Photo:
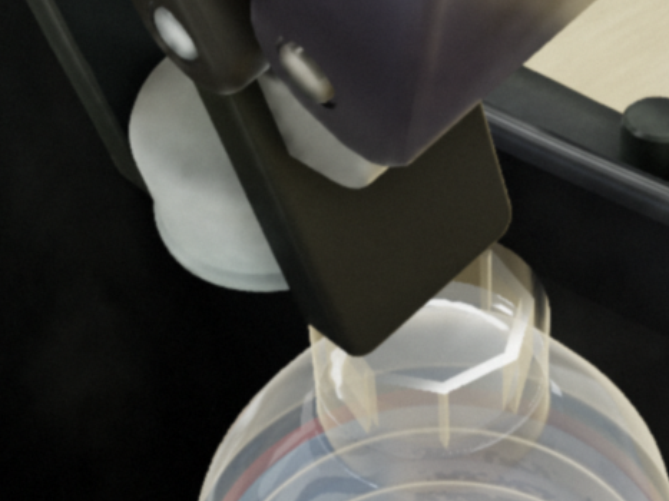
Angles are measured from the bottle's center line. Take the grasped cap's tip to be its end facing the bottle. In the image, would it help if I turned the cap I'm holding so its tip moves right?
No
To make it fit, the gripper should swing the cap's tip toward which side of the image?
Left
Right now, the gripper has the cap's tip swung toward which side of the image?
Right
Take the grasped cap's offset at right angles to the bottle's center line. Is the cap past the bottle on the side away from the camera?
Yes
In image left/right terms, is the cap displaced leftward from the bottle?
Yes
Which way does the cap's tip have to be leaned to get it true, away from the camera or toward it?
Toward
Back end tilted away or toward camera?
toward
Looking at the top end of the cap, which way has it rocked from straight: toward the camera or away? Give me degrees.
Toward the camera, 2°
